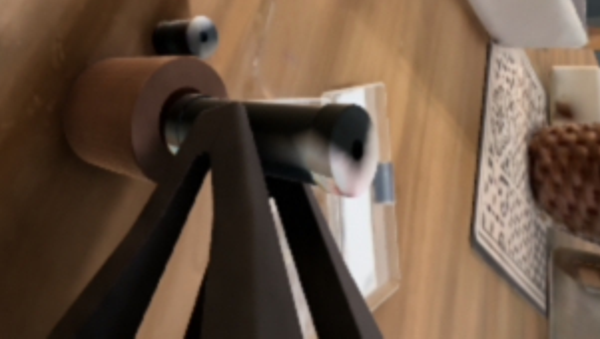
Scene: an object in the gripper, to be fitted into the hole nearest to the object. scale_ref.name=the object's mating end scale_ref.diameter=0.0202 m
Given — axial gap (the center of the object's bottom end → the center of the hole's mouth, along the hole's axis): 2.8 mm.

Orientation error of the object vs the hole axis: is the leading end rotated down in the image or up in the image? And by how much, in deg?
0°

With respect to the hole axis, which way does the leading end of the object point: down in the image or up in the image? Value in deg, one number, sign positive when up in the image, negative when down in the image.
0

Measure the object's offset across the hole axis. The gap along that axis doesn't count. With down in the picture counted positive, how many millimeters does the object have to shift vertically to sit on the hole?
-1.7 mm

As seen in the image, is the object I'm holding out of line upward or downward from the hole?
downward
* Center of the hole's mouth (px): (185,120)
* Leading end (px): (189,126)
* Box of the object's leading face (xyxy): [163, 94, 212, 159]
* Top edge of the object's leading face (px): (194,94)
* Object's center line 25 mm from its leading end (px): (243,133)
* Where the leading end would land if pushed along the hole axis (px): (184,125)
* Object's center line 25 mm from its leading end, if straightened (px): (243,134)
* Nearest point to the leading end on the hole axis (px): (191,120)
